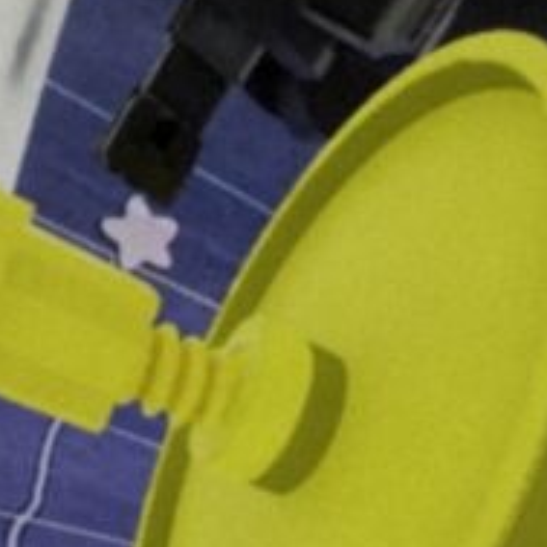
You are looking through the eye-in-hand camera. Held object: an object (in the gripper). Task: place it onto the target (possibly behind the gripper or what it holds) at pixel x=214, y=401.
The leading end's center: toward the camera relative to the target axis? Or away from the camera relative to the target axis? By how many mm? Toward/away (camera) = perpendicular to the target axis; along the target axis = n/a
Hard to tell from this view: somewhere between 2.0 mm toward and 9.0 mm away. A closer look or another angle would help.
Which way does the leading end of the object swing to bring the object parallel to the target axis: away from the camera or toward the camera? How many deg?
toward, 1°
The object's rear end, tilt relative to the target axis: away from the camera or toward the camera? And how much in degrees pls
toward, 1°
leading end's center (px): (223, 388)
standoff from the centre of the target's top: 2.8 mm
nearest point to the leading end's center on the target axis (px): (224, 406)
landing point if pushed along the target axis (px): (214, 384)
